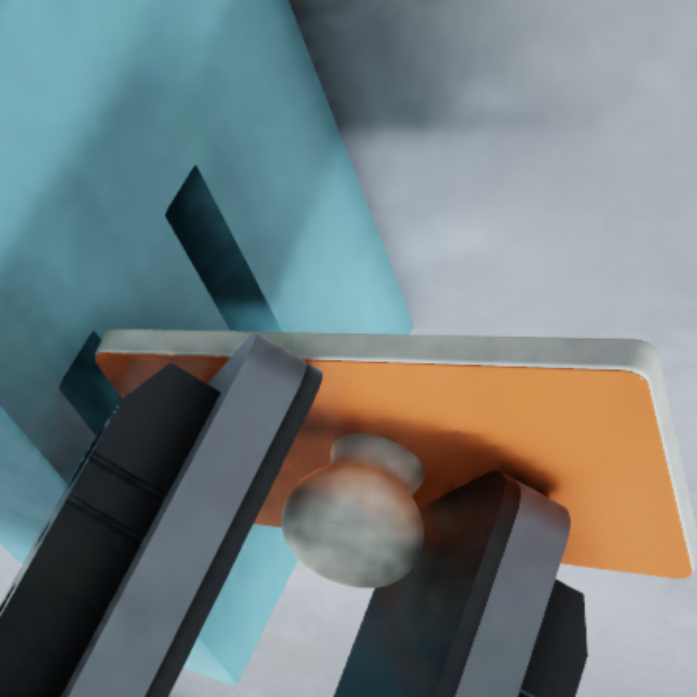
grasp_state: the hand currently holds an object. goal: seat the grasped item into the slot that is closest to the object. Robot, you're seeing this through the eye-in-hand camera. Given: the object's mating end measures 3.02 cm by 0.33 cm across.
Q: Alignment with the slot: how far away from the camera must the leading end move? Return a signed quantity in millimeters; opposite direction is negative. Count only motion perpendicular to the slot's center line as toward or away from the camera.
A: +2.4

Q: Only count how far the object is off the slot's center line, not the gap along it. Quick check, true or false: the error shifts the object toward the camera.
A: True

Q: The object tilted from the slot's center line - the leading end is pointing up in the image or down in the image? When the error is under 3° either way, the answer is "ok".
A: down

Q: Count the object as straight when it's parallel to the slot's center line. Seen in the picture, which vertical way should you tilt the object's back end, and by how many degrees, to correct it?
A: Down, 6.2°
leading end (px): (159, 430)
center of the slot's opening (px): (145, 452)
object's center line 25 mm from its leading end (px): (367, 447)
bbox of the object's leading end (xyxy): [87, 327, 219, 519]
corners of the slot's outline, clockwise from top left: (93, 328), (216, 505), (189, 556), (57, 386)
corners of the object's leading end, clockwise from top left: (101, 327), (219, 496), (209, 519), (87, 352)
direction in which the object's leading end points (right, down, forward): [-0.81, -0.09, 0.58]
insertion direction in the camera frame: [-0.79, -0.19, 0.58]
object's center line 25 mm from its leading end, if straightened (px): (363, 474)
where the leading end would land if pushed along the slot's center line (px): (138, 426)
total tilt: 6.2°
